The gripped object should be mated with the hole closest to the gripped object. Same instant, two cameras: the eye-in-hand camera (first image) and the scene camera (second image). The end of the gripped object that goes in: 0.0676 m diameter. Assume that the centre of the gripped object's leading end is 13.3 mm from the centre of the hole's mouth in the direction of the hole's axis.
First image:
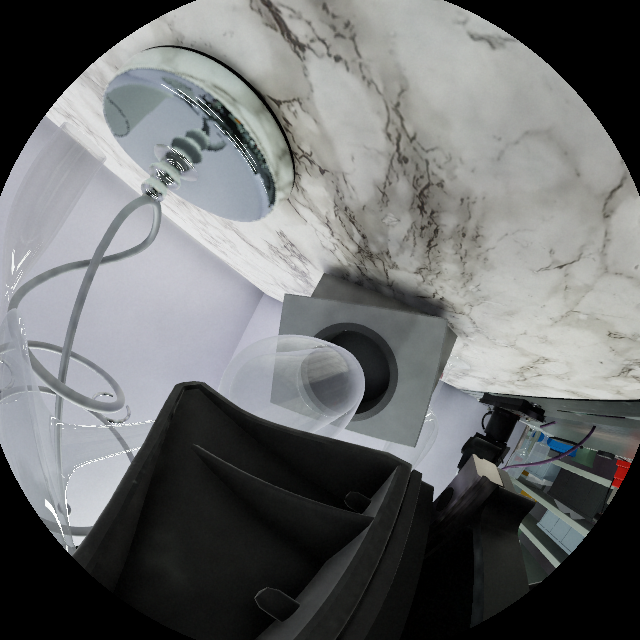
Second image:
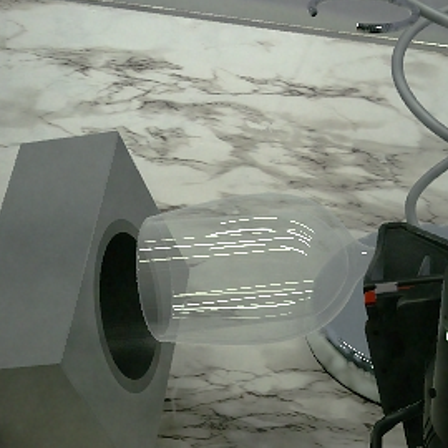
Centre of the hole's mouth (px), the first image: (346, 374)
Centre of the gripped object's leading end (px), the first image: (328, 382)
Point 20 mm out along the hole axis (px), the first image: (338, 379)
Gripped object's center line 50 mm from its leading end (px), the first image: (292, 394)
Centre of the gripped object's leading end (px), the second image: (154, 279)
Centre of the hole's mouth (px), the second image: (129, 305)
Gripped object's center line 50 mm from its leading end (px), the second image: (257, 269)
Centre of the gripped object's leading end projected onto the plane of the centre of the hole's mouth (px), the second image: (128, 281)
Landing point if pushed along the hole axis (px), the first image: (334, 378)

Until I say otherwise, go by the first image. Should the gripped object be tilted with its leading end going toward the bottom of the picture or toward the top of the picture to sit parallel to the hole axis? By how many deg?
Up, 5°

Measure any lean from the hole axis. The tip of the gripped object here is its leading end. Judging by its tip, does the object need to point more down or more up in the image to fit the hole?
up

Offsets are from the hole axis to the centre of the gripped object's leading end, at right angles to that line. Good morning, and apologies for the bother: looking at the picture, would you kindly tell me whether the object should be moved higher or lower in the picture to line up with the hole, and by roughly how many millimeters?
Higher, by 4.6 mm

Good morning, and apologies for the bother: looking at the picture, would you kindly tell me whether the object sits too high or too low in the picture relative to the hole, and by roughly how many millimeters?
Too low, by 4.6 mm

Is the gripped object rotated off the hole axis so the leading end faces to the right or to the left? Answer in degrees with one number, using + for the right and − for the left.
3

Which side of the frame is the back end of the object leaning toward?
Left

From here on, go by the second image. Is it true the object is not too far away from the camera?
No

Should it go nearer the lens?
Yes

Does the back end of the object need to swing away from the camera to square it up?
No
